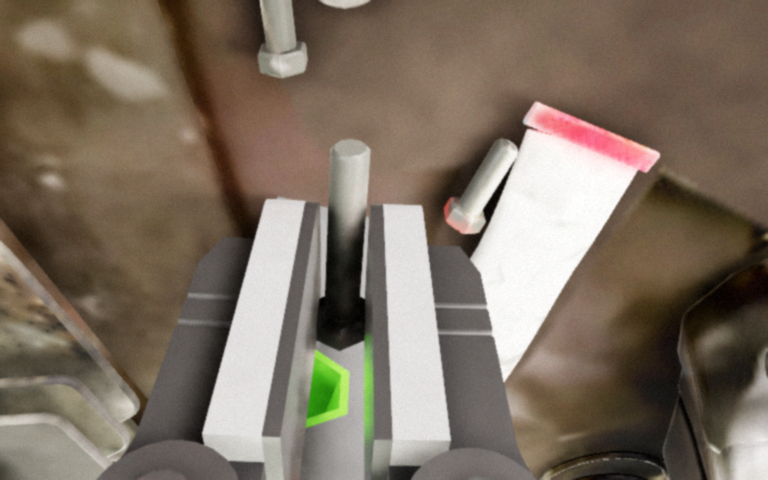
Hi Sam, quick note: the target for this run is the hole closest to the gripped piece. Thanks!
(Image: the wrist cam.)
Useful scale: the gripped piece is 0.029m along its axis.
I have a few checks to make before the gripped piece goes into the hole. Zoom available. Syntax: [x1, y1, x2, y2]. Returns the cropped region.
[190, 80, 560, 450]
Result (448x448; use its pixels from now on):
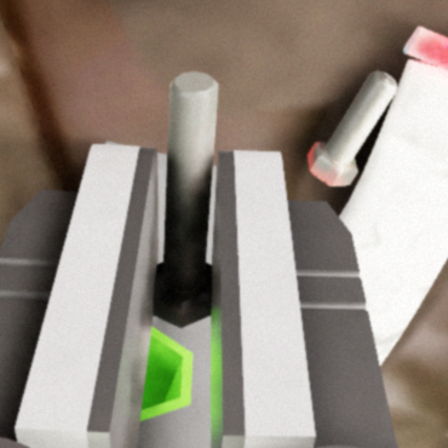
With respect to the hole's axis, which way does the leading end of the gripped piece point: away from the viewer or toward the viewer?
Toward
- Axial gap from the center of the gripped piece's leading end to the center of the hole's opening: 14 mm
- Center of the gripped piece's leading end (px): [182, 304]
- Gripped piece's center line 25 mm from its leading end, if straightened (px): [242, 148]
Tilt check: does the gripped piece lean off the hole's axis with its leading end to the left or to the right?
Right
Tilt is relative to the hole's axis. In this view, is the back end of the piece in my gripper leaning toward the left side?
Yes
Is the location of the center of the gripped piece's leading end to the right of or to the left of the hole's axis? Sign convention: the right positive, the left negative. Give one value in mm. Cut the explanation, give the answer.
2
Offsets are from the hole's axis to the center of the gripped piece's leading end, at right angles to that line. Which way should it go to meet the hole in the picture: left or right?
Left
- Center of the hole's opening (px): [139, 369]
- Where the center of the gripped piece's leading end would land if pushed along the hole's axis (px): [156, 372]
